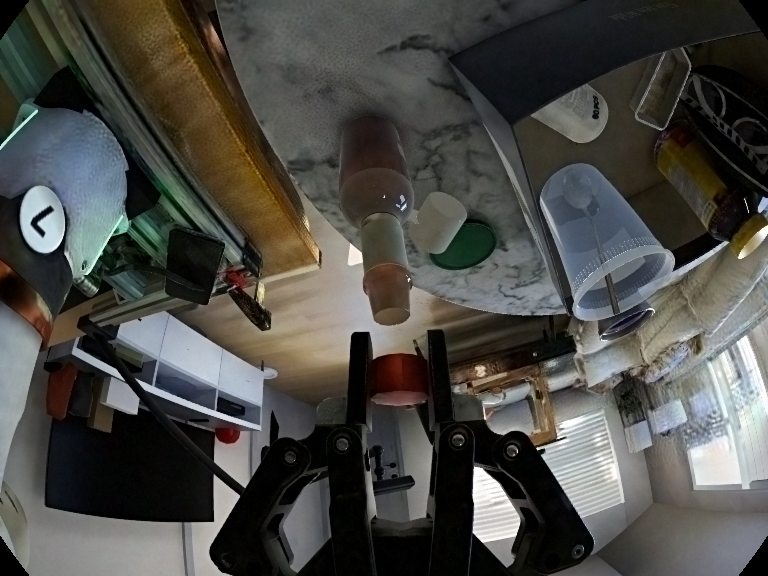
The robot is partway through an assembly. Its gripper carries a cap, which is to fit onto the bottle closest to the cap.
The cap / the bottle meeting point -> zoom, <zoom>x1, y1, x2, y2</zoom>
<zoom>270, 240, 480, 450</zoom>
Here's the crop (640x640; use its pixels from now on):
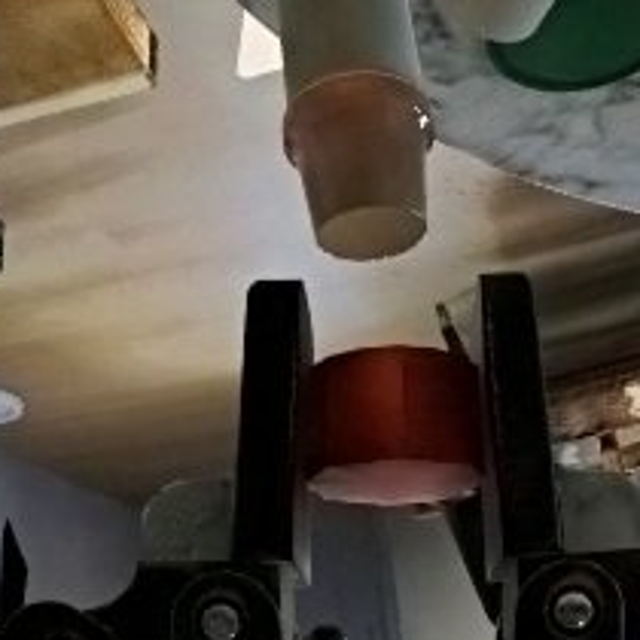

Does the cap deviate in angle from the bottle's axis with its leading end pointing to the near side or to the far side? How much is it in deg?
far side, 1°

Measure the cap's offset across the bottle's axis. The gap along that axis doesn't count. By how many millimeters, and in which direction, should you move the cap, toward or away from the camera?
10.9 mm away from the camera

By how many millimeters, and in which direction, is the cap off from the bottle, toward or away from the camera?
10.9 mm toward the camera
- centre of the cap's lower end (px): [392, 380]
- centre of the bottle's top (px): [371, 235]
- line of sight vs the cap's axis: 69°
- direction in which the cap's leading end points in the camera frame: [0.00, -0.82, 0.58]
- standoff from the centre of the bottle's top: 28.8 mm
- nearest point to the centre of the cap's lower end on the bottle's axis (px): [392, 406]
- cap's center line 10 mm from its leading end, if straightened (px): [400, 450]
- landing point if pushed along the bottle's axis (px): [370, 200]
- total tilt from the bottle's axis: 5°
